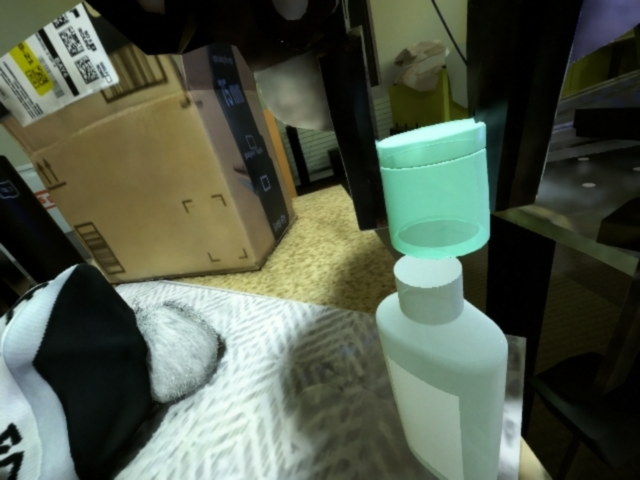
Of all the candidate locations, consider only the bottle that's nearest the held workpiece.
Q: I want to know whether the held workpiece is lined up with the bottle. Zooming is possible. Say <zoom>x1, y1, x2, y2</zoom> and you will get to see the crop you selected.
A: <zoom>330, 90, 590, 350</zoom>
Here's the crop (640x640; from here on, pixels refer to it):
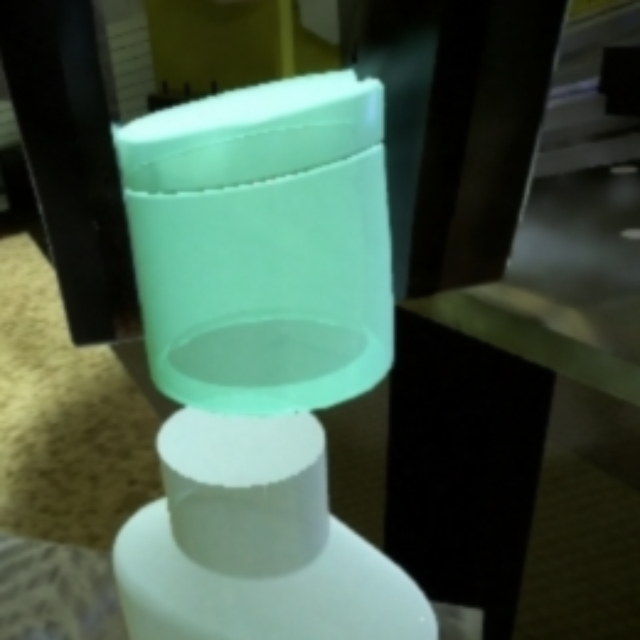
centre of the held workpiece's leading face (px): (263, 361)

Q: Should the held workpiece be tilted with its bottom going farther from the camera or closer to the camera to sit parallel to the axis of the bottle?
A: farther

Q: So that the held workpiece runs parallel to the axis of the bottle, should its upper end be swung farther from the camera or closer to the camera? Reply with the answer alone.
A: closer
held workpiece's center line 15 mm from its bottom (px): (250, 219)
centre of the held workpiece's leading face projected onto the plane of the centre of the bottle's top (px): (269, 439)
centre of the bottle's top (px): (236, 436)
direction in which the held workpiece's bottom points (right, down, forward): [0.25, 0.89, 0.39]

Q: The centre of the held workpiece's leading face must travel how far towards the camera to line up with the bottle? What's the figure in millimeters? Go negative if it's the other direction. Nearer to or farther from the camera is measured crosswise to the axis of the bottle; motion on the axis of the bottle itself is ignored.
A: -0.9

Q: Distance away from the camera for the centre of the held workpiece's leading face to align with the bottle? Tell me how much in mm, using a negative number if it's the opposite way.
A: 0.9
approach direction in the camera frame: [0.26, 0.86, 0.43]
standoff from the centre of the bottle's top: 9.9 mm

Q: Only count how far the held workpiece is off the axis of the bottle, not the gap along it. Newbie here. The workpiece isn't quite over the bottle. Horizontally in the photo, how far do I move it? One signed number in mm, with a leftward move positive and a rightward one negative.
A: +3.3 mm

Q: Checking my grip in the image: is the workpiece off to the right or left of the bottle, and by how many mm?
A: Right, 3.3 mm
